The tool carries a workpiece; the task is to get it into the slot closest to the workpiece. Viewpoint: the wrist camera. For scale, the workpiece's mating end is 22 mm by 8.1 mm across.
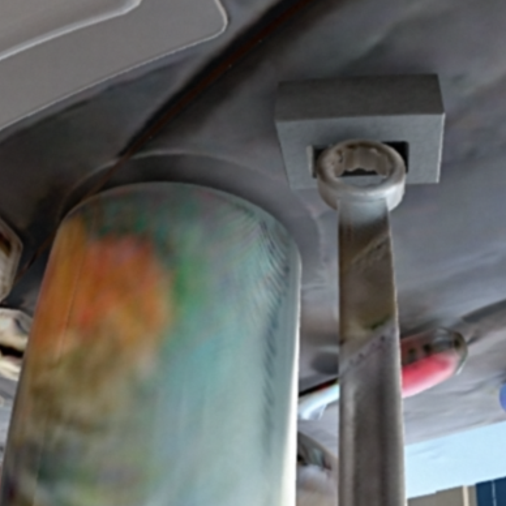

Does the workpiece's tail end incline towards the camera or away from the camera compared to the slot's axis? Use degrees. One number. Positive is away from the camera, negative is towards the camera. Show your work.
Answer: Leading end at (358, 149)
50 mm back along its center line: (360, 302)
If it were straight, that would be at (364, 314)
The difference has a component of 11.5 px towards the camera
At about 2.26 px/mm, that's 11.5 / 2.26 = 5.1 mm
Its tail end leans asin(5.1 / 50) = 6° that way, so its leading end points away from the camera
Answer: -6

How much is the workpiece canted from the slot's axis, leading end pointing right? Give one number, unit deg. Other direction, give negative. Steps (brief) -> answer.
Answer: Leading end at (358, 149)
50 mm back along its center line: (360, 302)
If it were straight, that would be at (364, 314)
The difference has a component of 3.1 px left
At about 4.67 px/mm, that's 3.1 / 4.67 = 0.7 mm
Its tail end leans asin(0.7 / 50) = 1° that way, so its leading end points right
Answer: 1

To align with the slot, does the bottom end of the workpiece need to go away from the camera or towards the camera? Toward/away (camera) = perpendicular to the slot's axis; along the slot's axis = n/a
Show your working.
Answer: Leading end at (358, 149), slot at (358, 159)
Gap along the axis ≈ 1.7 mm
Pushed straight in, it lands at (358, 145)
Its miss has a component of 14.9 px towards the camera
Scale that way ≈ 2.54 px/mm
Offset = 14.9 / 2.54 = 5.9 mm
Answer: away

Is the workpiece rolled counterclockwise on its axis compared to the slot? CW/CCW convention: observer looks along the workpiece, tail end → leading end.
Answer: no
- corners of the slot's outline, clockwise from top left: (305, 145), (409, 140), (408, 174), (311, 178)
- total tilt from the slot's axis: 6°
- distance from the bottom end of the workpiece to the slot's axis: 5.9 mm
